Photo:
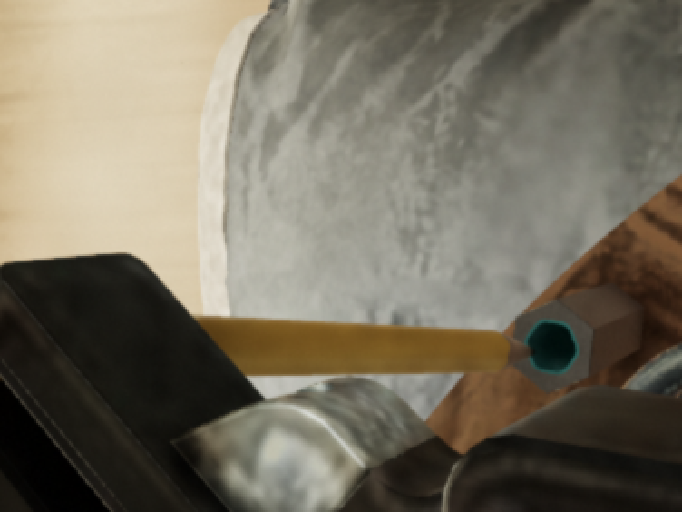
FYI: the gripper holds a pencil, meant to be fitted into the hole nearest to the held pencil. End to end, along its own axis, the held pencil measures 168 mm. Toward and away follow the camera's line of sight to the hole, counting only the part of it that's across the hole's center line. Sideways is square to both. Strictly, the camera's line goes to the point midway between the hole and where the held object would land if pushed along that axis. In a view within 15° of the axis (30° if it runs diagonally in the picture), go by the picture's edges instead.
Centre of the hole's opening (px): [551, 346]
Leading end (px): [533, 352]
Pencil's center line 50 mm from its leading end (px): [393, 349]
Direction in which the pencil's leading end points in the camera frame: [0.45, 0.17, 0.88]
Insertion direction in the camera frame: [0.33, 0.06, 0.94]
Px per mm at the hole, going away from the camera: 5.1
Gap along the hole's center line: 3.4 mm
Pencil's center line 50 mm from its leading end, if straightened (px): [433, 394]
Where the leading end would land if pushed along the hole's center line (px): [538, 349]

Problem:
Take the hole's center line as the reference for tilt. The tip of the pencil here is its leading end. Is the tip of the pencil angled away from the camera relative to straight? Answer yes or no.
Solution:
no

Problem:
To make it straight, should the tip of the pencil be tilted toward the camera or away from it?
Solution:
The tip should be tilted 4.3° away from the camera.

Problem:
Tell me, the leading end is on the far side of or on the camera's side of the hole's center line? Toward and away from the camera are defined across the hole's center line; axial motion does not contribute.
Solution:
Far side

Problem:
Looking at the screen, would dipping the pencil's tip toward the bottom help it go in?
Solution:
No
